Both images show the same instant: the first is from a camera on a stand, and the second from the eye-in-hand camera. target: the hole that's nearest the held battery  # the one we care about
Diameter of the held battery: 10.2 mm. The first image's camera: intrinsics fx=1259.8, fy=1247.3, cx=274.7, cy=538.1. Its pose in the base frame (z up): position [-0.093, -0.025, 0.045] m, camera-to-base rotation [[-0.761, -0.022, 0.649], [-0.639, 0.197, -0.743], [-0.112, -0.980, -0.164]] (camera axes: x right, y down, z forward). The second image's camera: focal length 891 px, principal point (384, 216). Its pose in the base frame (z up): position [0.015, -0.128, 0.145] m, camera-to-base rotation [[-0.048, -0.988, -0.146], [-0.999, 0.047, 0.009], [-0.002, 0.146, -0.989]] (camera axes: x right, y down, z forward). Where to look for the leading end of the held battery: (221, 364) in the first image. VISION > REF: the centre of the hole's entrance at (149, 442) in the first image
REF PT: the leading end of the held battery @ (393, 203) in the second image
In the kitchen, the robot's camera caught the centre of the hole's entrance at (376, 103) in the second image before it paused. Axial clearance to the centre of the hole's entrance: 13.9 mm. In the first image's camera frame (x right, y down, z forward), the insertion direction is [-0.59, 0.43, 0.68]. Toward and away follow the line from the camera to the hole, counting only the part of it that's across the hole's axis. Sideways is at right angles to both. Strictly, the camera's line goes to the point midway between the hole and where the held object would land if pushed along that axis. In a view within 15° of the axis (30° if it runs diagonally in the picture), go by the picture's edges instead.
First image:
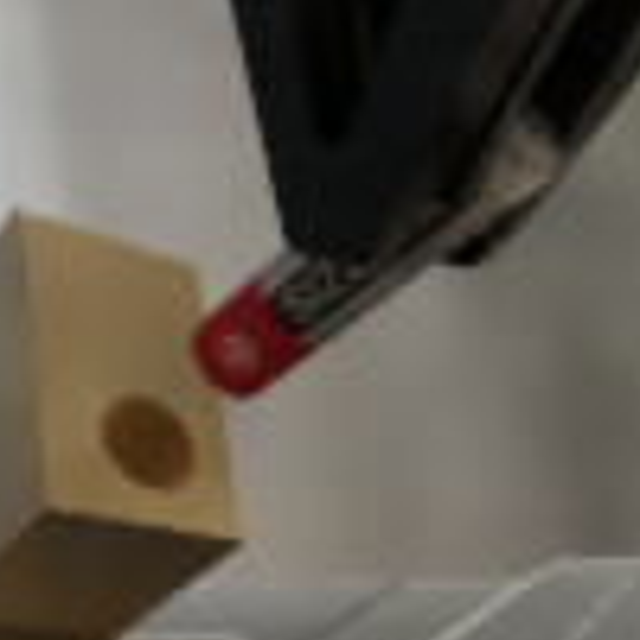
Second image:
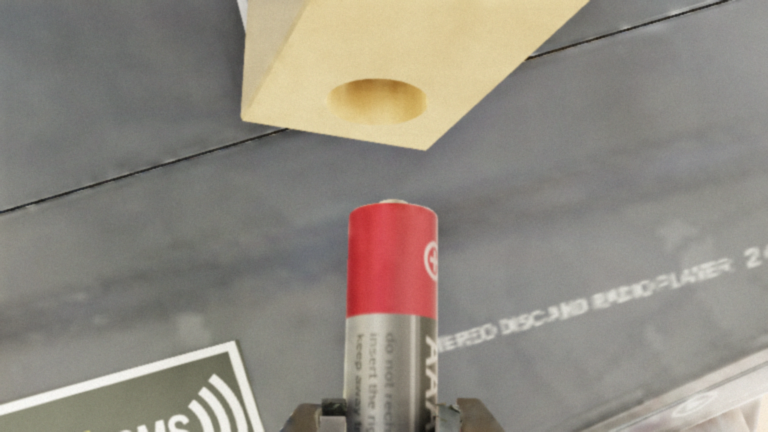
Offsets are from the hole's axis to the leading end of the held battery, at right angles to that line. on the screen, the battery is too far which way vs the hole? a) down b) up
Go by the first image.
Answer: b

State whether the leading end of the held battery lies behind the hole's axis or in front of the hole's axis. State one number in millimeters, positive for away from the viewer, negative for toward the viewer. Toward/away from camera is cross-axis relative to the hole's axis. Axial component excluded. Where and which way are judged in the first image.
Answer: 2.7

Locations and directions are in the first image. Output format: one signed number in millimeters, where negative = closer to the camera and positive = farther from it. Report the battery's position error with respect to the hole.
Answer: 2.7

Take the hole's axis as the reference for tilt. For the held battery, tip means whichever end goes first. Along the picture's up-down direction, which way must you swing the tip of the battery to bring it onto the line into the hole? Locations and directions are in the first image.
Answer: Downward

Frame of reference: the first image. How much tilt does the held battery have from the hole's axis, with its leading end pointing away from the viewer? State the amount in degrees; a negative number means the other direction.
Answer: 2.2

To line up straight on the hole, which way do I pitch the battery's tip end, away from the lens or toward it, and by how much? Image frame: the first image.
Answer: Toward the lens, 2.2°
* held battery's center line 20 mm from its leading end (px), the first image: (338, 270)
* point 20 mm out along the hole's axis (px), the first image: (248, 352)
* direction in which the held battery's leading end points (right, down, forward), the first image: [-0.61, 0.37, 0.70]
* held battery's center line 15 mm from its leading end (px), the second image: (391, 331)
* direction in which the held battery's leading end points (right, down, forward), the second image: [0.02, -0.96, 0.27]
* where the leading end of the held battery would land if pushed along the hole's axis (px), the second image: (393, 95)
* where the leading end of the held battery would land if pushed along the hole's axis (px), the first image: (155, 425)

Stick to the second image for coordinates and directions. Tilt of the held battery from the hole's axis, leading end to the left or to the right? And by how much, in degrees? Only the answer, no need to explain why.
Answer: 0.9 degrees right
